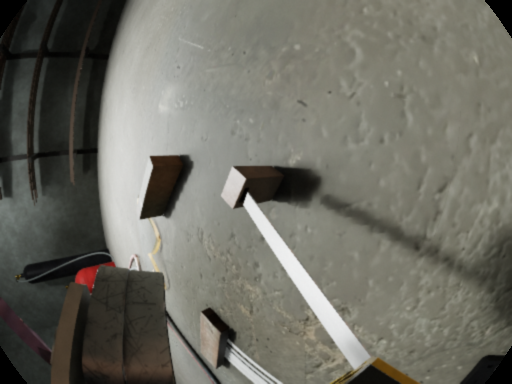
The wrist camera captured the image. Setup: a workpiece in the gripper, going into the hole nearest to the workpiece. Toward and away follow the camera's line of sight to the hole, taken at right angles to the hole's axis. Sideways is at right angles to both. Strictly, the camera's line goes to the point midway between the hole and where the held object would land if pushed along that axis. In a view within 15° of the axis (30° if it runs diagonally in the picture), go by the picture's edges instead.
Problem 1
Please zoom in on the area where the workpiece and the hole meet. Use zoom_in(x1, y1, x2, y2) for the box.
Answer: zoom_in(220, 160, 320, 260)
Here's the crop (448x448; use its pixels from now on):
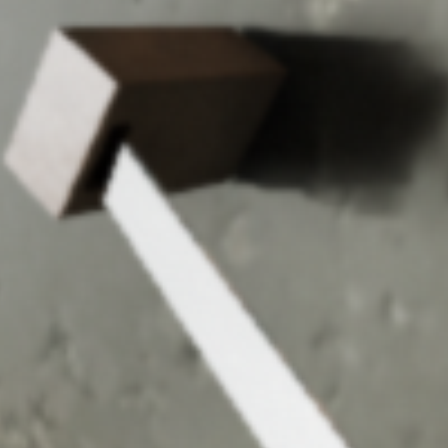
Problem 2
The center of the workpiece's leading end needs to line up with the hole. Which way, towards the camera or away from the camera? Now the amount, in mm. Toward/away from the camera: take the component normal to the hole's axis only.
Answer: away, 7 mm
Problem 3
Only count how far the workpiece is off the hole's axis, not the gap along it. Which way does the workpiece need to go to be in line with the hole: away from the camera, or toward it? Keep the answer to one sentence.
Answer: It needs to go away from the camera.
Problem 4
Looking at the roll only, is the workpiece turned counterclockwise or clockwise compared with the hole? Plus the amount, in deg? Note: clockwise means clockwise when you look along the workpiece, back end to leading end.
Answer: Can't tell exactly from this view: somewhere between 28° clockwise and 5° counterclockwise. I'd look again from closer, or from another side.
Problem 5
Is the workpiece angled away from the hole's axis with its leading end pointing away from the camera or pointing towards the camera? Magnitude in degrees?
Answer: away, 24°
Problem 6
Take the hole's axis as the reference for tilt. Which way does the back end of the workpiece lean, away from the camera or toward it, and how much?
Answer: Toward the camera, 24 degrees.
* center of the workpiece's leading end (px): [117, 173]
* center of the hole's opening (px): [107, 158]
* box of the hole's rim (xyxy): [82, 122, 133, 192]
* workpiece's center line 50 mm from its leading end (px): [213, 313]
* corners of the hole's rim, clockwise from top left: [112, 125], [133, 122], [103, 188], [82, 192]
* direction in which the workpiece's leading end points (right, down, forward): [-0.38, -0.47, 0.80]
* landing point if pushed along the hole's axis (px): [93, 150]
